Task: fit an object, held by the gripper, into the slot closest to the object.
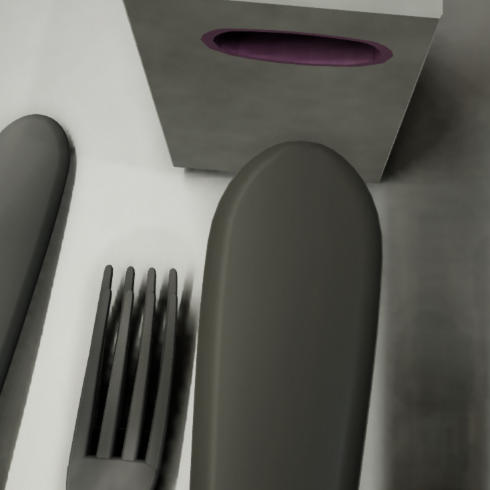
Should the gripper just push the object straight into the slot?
Not yet. Move the object 2.1 mm left and 2.6 mm away from the camera. Then guide it straight in.
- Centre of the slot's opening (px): (297, 48)
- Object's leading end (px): (306, 141)
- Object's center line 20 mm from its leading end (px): (289, 307)
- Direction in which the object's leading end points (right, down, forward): [0.09, -0.92, 0.39]
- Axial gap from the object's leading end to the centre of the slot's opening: 14.4 mm
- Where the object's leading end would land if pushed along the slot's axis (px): (313, 39)
